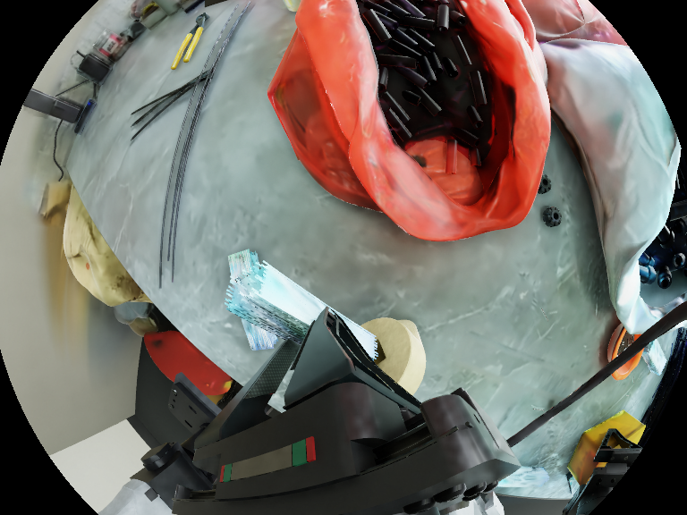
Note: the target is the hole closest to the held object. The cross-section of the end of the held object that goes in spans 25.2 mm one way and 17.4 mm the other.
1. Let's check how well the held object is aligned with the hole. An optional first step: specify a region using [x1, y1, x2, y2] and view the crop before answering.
[220, 220, 400, 400]
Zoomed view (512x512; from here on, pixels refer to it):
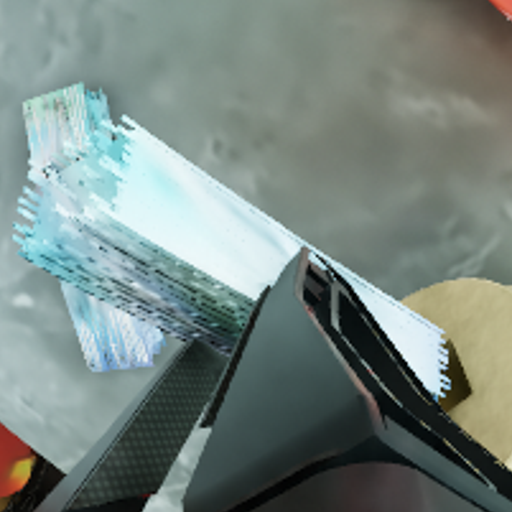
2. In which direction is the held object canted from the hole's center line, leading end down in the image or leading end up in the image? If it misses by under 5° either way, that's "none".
up
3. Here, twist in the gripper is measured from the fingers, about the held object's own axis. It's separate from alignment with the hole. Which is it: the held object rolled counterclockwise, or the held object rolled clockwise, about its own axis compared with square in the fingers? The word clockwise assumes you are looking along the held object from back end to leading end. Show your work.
Across its leading end, its midline runs from [401, 344] to [404, 411]
Square in the fingers, that would run from [390, 349] to [416, 406]
So it's rolled about 22° clockwise
So: clockwise
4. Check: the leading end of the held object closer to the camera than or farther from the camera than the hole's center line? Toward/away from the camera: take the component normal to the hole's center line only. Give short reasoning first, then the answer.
Leading end at [403, 377], hole at [416, 396]
Gap along the axis ≈ 3.4 mm
Pushed straight in, it lands at [411, 383]
Its miss has a component of 12.2 px farther from the camera
Scale that way ≈ 2.8 px/mm
Offset = 12.2 / 2.8 = 4.4 mm
So: farther
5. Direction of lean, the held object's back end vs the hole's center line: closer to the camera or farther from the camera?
closer
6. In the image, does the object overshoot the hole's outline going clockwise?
Yes.
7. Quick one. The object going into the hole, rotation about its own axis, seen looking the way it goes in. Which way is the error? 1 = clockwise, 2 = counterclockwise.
1
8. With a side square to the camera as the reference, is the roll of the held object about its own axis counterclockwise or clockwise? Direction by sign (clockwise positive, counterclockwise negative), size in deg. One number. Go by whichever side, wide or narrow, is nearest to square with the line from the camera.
-34
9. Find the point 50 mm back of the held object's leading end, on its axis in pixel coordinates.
[266, 306]
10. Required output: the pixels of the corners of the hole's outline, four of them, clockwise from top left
[365, 398], [450, 337], [474, 392], [381, 456]
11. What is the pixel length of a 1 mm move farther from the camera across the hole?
2.9
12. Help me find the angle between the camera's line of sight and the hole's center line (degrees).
47°
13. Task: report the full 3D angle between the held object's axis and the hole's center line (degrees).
15°
